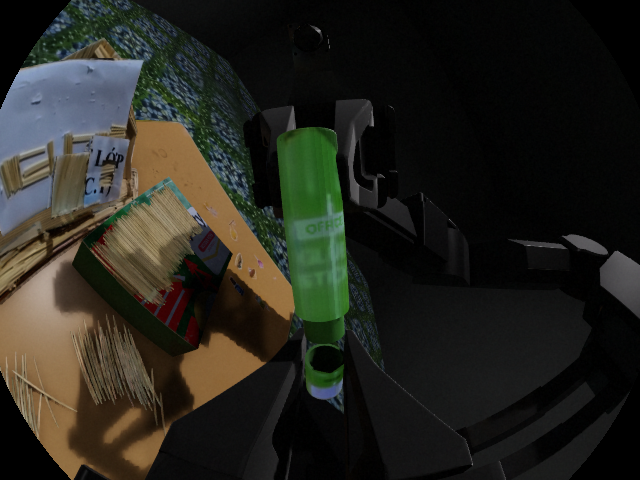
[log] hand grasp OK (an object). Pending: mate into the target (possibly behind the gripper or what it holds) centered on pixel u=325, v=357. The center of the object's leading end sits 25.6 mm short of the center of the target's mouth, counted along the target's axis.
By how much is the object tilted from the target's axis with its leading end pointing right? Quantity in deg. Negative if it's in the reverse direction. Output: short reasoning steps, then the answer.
Leading end at (324, 332)
50 mm back along its center line: (311, 192)
If it were straight, that would be at (328, 194)
The difference has a component of 18.0 px left
At about 3.42 px/mm, that's 18.0 / 3.42 = 5.3 mm
Its tail end leans asin(5.3 / 50) = 6° that way, so its leading end points right
So: +6
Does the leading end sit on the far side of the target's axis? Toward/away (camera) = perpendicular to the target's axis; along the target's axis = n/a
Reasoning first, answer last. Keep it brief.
Leading end at (324, 332), target at (325, 357)
Gap along the axis ≈ 25.6 mm
Pushed straight in, it lands at (323, 372)
Its miss has a component of 14.9 px towards the camera
Scale that way ≈ 1.69 px/mm
Offset = 14.9 / 1.69 = 8.8 mm
So: No
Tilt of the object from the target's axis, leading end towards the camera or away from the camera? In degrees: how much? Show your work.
If it were straight, the object would be seen about 46° from end-on
It's seen about 57° from end-on
Its tail end leans 57 - 46 = 11° away from the camera, so its leading end points towards the camera
So: Towards, 11°
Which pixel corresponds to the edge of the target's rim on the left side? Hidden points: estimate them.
(307, 357)
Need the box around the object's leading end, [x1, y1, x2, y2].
[304, 322, 344, 344]
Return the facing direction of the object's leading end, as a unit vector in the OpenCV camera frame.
[0.09, 0.98, 0.19]
